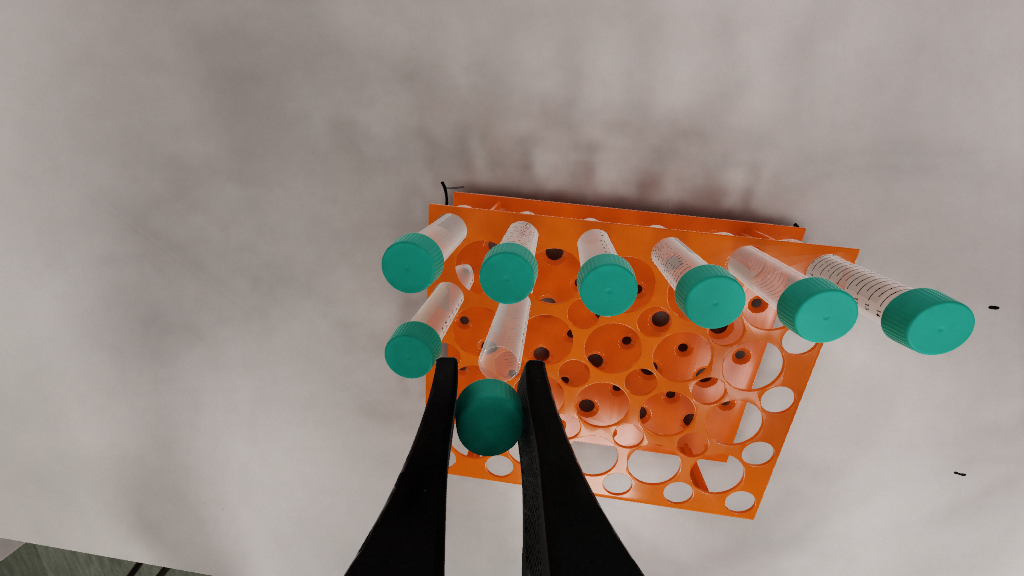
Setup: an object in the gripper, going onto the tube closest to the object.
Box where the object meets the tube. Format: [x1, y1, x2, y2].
[380, 330, 550, 500]
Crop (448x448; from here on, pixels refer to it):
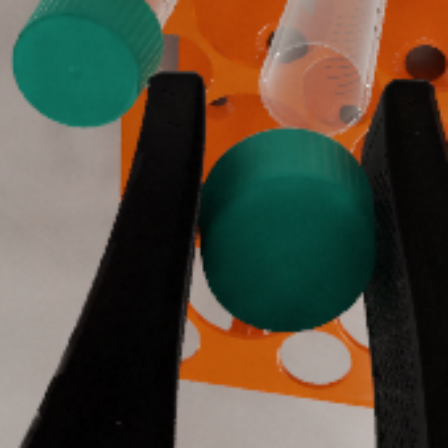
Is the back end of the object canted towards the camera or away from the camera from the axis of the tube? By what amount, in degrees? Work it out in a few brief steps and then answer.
Leading end at [285, 208]
10 mm back along its center line: [289, 250]
If it were straight, that would be at [271, 262]
The difference has a component of 13.9 px towards the camera
At about 7.15 px/mm, that's 13.9 / 7.15 = 1.9 mm
Its back end leans asin(1.9 / 10) = 11° that way, so its leading end points away from the camera
So: Towards, 11°
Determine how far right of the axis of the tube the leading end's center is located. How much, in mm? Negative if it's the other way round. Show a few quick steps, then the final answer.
Leading end at [285, 208], tube at [314, 88]
Gap along the axis ≈ 28.4 mm
Pushed straight on, it lands at [316, 89]
Its miss has a component of 2.2 px right
Scale that way ≈ 6.81 px/mm
Offset = 2.2 / 6.81 = 0.3 mm
So: +0.3
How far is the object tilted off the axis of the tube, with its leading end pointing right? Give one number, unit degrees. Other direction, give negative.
-10
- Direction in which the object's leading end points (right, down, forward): [-0.10, -0.19, 0.98]
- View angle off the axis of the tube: 31°
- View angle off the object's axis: 28°
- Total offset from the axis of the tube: 0.3 mm
